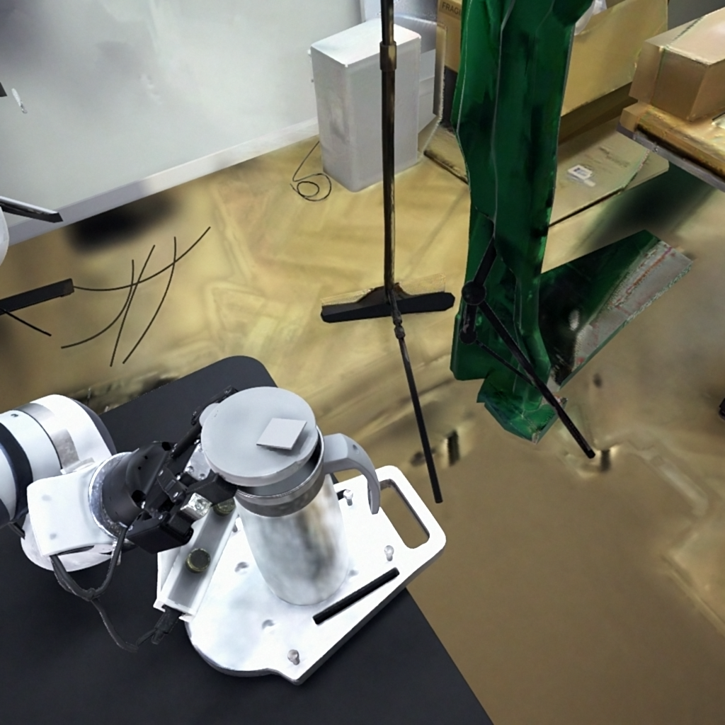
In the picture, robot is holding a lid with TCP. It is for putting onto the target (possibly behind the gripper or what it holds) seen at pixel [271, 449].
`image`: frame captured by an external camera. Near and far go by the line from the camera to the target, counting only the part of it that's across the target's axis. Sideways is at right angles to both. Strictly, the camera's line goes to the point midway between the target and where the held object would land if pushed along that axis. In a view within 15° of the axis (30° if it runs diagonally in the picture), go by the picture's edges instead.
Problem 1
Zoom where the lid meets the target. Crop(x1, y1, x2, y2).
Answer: crop(180, 310, 430, 560)
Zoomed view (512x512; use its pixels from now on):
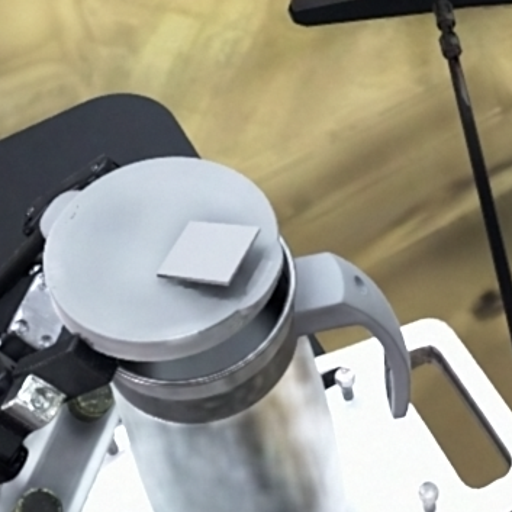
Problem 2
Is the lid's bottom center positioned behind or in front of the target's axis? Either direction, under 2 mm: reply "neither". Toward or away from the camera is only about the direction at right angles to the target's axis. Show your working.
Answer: Bottom at [166, 263], target at [186, 286]
Gap along the axis ≈ 10.3 mm
Pushed straight on, it lands at [171, 278]
Its miss has a component of 12.4 px away from the viewer
Scale that way ≈ 2.19 px/mm
Offset = 12.4 / 2.19 = 5.7 mm
Final answer: behind
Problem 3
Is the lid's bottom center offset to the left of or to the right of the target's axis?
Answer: left
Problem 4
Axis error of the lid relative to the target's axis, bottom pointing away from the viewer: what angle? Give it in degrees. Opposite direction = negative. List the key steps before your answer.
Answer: If it were straight, the lid would be seen about 35° from end-on
It's seen about 39° from end-on
Its upper end leans 39 - 35 = 4° away from the viewer, so its bottom points toward the viewer
Final answer: -4
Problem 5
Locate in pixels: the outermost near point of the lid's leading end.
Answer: [196, 355]
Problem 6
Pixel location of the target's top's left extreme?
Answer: [78, 323]
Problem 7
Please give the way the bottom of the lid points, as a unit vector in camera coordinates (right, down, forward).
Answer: [0.02, 0.70, 0.72]
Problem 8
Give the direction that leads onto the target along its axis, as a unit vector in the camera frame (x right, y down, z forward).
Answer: [0.05, 0.64, 0.77]
